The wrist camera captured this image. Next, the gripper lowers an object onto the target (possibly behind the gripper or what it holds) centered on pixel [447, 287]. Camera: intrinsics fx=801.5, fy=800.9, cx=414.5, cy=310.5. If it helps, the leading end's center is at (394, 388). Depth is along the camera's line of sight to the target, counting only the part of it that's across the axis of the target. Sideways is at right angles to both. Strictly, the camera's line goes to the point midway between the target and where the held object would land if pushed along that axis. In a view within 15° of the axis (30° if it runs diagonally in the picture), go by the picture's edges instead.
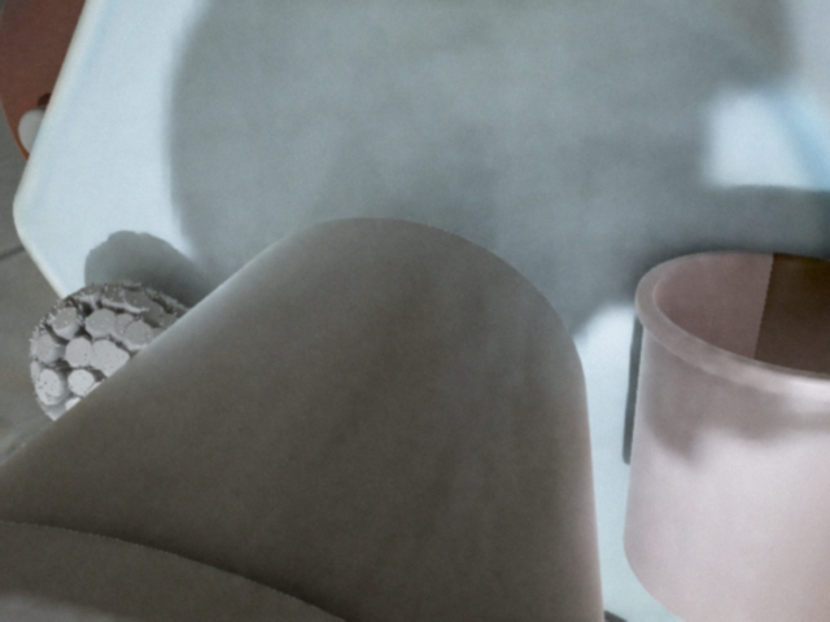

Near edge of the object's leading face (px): (482, 244)
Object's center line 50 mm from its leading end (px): (354, 483)
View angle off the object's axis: 39°
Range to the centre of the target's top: 36.1 cm
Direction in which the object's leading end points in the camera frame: [0.23, -0.51, 0.83]
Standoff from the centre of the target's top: 82.7 mm
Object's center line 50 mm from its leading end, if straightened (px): (350, 463)
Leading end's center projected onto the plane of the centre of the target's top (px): (443, 304)
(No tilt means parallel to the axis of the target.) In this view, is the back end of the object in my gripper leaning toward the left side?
No
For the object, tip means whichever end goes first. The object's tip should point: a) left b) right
b
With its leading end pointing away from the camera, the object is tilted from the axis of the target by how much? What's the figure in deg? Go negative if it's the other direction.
-7
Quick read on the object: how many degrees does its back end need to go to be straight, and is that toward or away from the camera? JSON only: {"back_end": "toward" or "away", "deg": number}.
{"back_end": "toward", "deg": 7}
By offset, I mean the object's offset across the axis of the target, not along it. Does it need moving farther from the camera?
No.
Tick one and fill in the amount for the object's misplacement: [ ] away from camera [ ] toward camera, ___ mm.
Away from camera, 8.1 mm
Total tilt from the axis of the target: 8°
